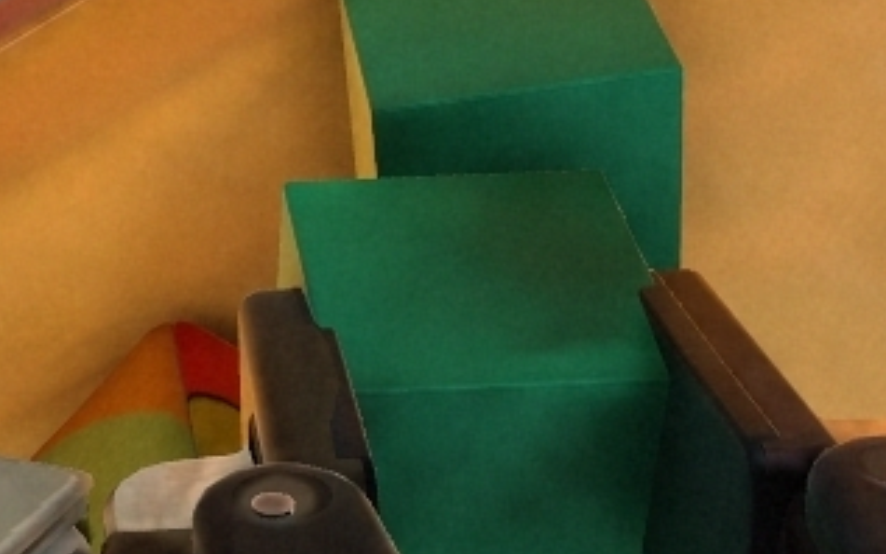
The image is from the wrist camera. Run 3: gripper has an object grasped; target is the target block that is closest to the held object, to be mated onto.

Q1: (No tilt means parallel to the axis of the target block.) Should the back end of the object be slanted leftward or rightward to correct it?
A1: It should be slanted leftward.

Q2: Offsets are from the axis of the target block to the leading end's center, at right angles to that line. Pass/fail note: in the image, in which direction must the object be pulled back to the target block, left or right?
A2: Right

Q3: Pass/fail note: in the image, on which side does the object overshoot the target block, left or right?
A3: Left

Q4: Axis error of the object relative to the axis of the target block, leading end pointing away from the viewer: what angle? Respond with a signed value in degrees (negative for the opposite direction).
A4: -2

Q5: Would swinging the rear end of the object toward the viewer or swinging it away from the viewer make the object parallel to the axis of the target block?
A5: Toward

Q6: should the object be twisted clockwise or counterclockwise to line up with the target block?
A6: counterclockwise

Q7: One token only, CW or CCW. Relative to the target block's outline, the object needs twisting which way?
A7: CCW

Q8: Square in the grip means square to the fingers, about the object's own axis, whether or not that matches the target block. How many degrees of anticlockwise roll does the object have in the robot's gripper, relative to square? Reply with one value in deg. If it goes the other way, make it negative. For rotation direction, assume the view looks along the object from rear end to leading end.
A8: -2

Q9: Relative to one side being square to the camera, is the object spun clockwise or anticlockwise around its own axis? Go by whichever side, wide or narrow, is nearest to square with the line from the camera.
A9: Clockwise
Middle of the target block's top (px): (532, 216)
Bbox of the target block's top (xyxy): [369, 64, 686, 354]
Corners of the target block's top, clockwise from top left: (369, 109), (686, 64), (683, 316), (391, 354)
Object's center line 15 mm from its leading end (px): (461, 405)
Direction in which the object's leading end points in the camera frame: [-0.07, -0.58, 0.81]
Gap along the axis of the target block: 8 mm
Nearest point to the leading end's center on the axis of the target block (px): (549, 266)
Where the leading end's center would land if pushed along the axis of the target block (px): (415, 249)
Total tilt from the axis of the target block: 3°
